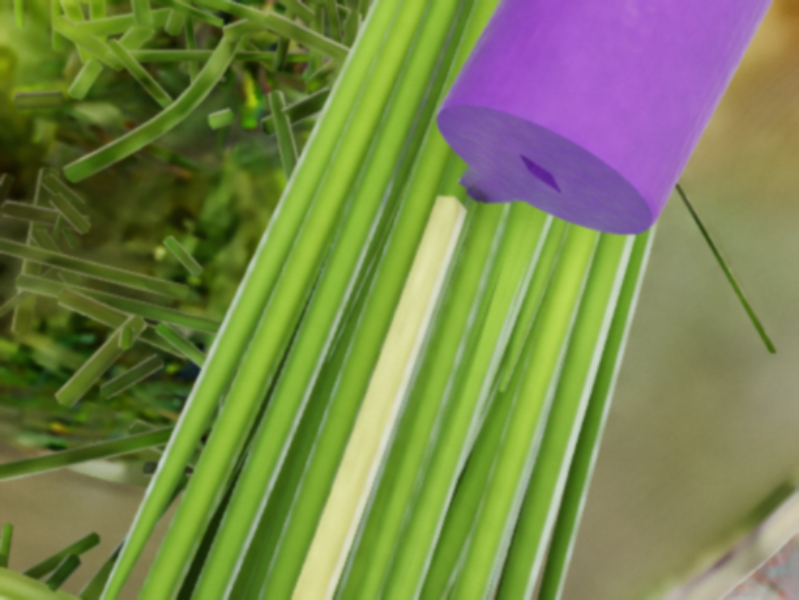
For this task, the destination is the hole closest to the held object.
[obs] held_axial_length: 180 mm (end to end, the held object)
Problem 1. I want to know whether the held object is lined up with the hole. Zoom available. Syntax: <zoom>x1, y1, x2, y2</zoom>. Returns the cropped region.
<zoom>210, 10, 590, 390</zoom>
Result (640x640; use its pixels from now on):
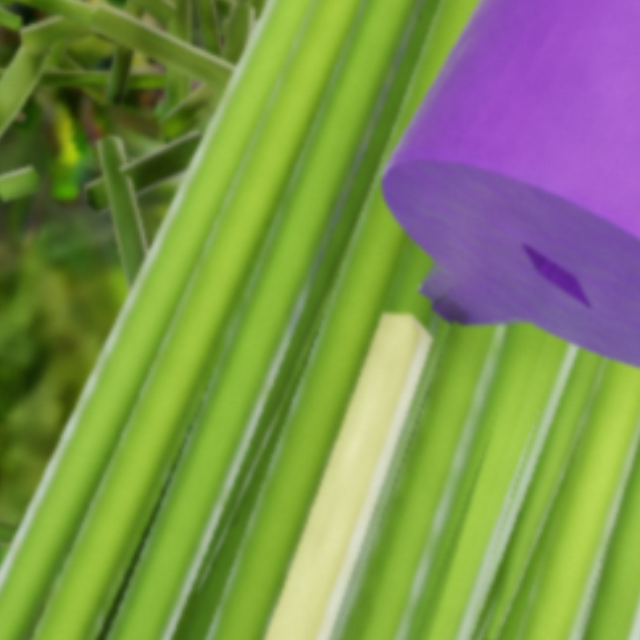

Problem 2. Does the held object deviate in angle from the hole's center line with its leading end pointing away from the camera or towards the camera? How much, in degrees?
2 deg away

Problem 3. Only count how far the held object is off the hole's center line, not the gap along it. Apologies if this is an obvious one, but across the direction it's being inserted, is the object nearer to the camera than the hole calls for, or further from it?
further

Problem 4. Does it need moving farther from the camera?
No.

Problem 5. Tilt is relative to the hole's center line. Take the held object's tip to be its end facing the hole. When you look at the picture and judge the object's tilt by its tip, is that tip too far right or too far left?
The tip is too far left.

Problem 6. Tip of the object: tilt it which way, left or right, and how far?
8° to the right

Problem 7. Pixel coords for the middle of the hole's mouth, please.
[557, 276]

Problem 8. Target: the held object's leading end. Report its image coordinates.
[412, 314]

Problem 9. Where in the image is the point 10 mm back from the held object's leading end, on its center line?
[357, 457]

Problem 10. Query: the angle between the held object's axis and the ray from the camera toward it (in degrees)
75

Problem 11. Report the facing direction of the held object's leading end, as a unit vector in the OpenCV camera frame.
[0.36, -0.92, 0.13]

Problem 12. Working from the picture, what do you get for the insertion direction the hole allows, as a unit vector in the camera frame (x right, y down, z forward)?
[0.48, -0.87, 0.10]

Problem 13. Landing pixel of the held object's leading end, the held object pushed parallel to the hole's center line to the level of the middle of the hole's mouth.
[450, 247]

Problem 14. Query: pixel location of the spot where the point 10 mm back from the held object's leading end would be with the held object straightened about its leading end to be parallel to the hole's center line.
[337, 448]

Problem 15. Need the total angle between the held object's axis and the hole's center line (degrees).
8
